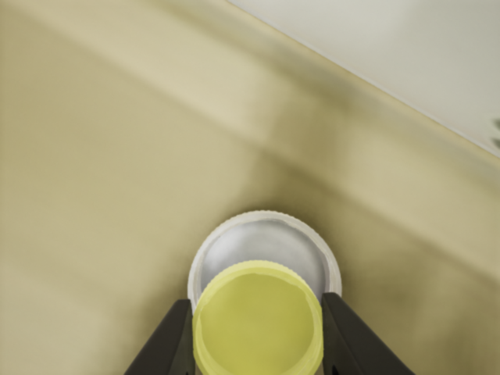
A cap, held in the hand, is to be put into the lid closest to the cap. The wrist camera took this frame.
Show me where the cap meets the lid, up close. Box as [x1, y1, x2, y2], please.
[90, 85, 380, 375]
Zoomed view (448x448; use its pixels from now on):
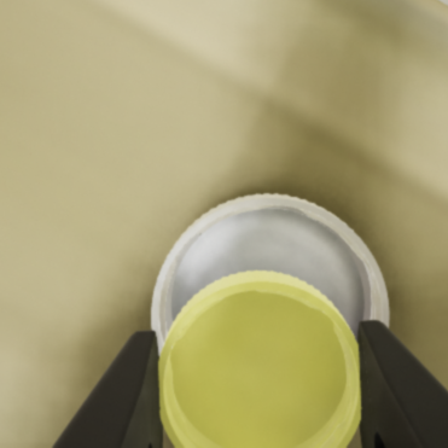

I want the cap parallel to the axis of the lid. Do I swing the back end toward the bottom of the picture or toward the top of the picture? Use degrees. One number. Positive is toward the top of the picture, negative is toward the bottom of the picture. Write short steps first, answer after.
Leading end at [259, 364]
10 mm back along its center line: [261, 385]
If it were straight, that would be at [261, 385]
The difference has a component of 0.4 px toward the top of the picture
At about 6.99 px/mm, that's 0.4 / 6.99 = 0.1 mm
Its back end leans asin(0.1 / 10) = 1° that way, so its leading end points toward the bottom of the picture
Final answer: -1

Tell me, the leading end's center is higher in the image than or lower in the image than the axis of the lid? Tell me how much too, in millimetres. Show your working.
Leading end at [259, 364], lid at [270, 317]
Gap along the axis ≈ 9.6 mm
Pushed straight in, it lands at [257, 346]
Its miss has a component of 29.4 px toward the bottom of the picture
Scale that way ≈ 5.95 px/mm
Offset = 29.4 / 5.95 = 4.9 mm
Final answer: Lower, 4.9 mm
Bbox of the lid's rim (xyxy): [157, 204, 383, 428]
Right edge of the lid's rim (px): [383, 316]
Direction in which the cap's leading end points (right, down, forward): [-0.01, -0.03, 1.00]
